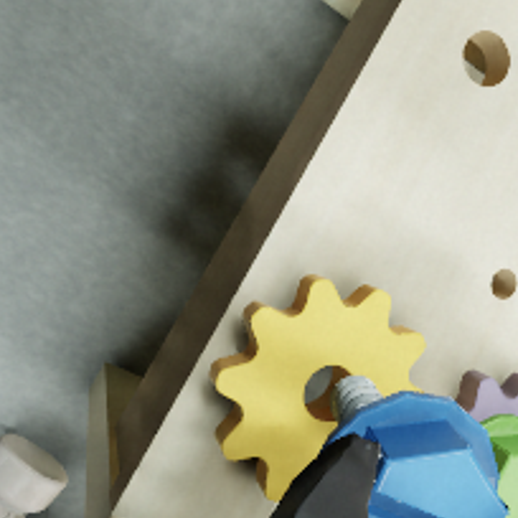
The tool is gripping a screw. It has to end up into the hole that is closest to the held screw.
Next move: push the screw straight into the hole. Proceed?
Not yet. Swing the screw's tail end 9 degrees to the right and 3 degrees toward the top of the picture, pivoting on its leading end. Shift the screw 4.7 mm to the left and 1.2 mm toward the top of the picture. Then slide it straight in.
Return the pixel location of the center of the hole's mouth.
(330, 393)
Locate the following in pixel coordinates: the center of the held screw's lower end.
(351, 397)
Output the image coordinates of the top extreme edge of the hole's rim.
(330, 365)
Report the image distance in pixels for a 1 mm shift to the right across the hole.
4.0
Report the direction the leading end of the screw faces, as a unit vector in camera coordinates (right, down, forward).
[-0.26, -0.08, 0.96]
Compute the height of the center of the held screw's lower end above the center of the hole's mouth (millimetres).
1.6 mm
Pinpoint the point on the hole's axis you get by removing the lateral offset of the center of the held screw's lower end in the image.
(332, 395)
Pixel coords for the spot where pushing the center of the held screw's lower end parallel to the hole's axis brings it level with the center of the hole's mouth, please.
(348, 395)
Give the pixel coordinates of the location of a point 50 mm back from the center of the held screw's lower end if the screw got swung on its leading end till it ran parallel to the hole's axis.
(459, 484)
